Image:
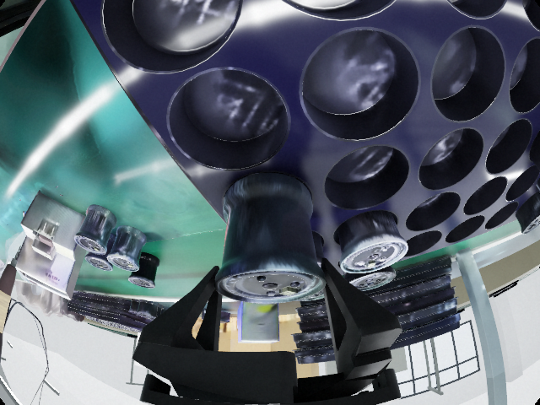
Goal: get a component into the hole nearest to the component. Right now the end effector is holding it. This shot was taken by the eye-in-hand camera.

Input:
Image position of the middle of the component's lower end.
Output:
[267, 203]

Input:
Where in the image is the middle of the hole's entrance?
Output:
[268, 203]

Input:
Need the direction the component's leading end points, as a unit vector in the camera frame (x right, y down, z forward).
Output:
[-0.03, -0.77, 0.63]

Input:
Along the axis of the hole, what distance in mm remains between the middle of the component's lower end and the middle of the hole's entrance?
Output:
2 mm

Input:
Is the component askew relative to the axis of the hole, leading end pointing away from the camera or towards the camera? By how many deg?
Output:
0°
